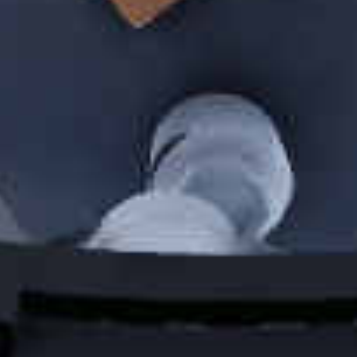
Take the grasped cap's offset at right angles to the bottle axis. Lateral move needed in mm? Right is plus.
12 mm
